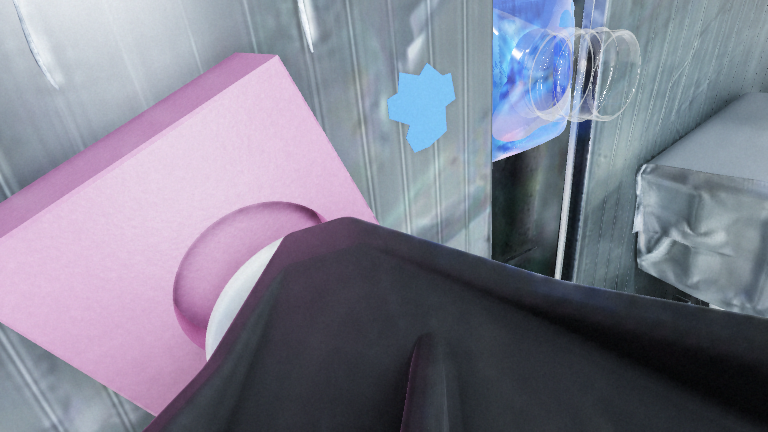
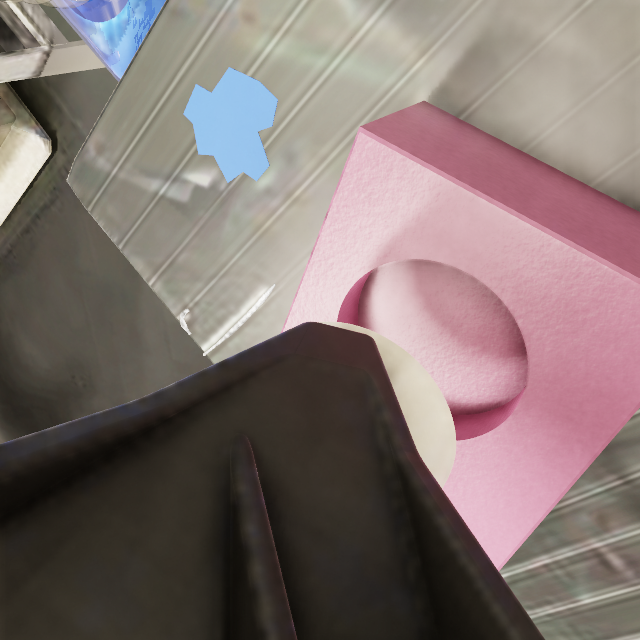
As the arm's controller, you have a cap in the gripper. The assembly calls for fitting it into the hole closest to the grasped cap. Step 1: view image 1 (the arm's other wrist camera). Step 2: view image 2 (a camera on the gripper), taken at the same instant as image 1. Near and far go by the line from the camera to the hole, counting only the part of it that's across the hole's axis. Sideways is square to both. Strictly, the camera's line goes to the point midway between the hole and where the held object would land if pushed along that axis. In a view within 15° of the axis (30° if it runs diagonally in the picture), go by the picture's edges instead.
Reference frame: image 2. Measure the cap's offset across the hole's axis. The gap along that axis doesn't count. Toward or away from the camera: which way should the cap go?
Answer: Toward the camera

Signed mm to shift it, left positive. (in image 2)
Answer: -3.1 mm

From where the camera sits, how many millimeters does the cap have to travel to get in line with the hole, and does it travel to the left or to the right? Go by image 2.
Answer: 3.1 mm, to the right

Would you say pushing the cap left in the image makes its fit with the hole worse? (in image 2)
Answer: Yes
